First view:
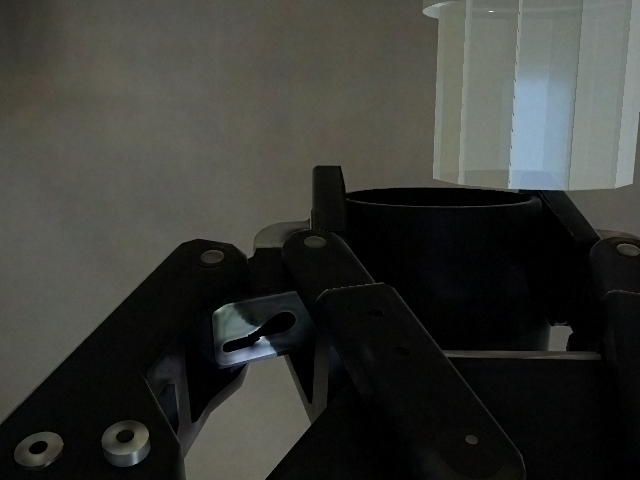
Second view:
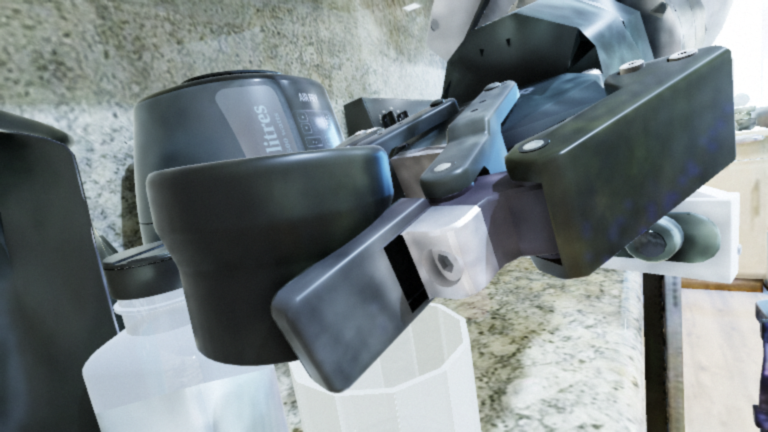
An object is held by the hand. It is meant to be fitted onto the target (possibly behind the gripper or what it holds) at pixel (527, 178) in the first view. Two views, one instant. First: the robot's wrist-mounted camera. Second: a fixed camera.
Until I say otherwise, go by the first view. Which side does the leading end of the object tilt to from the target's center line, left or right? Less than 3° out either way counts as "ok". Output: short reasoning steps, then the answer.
Leading end at (435, 195)
30 mm back along its center line: (433, 319)
If it were straight, that would be at (430, 318)
The difference has a component of 2.9 px right
At about 4.2 px/mm, that's 2.9 / 4.2 = 0.7 mm
Its back end leans asin(0.7 / 30) = 1° that way, so its leading end points left
Answer: ok

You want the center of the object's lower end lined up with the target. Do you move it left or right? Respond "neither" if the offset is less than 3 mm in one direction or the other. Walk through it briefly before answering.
Leading end at (435, 195), target at (527, 178)
Gap along the axis ≈ 5.1 mm
Pushed straight on, it lands at (436, 173)
Its miss has a component of 90.8 px left
Scale that way ≈ 4.57 px/mm
Offset = 90.8 / 4.57 = 19.9 mm
Answer: Right

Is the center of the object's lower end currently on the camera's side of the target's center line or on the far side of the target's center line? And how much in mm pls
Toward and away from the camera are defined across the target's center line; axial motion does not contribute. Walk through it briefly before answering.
The first view: leading end at (435, 195), target at (527, 178)
The second view: leading end at (299, 315), target at (378, 337)
Let g be the gap along the axis, d the offset away from the first view's camera, and s the offset to the right in the first view
s ≈ -19.8 mm
In the first view it looks 4.7 mm out along the axis: 0.99 g - 0.1 d - 0.01 s = 4.7
In the second view it looks -18.1 mm across the axis (right is positive): -0.64 d + 0.76 s = -18.1
Solving: g = 5.0 mm, d = 4.8 mm
Answer: Far side, 4.8 mm
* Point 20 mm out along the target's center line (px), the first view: (521, 267)
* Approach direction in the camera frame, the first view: [0.01, -0.98, -0.20]
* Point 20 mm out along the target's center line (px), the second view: (363, 253)
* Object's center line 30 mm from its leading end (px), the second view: (279, 195)
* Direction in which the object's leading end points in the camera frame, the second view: [0.12, 0.98, 0.16]
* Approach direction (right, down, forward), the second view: [0.16, 0.97, 0.17]
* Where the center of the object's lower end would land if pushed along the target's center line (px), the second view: (303, 334)

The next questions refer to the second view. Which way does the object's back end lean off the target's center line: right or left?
Right

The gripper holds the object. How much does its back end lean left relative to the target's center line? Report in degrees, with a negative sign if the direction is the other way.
-2
